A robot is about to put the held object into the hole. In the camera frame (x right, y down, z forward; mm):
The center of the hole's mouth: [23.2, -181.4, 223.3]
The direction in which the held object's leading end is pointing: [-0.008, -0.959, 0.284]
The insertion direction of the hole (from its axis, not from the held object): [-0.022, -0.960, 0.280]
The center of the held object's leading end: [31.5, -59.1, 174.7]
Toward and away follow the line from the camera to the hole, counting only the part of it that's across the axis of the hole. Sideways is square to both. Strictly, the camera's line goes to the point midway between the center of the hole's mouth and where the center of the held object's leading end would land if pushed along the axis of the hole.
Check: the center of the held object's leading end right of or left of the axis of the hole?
right
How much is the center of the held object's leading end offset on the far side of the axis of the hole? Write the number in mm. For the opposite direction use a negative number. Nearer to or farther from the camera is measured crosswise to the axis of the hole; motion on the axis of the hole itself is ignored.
-11.1
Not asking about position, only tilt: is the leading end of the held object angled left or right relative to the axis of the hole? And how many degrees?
right, 1 degree
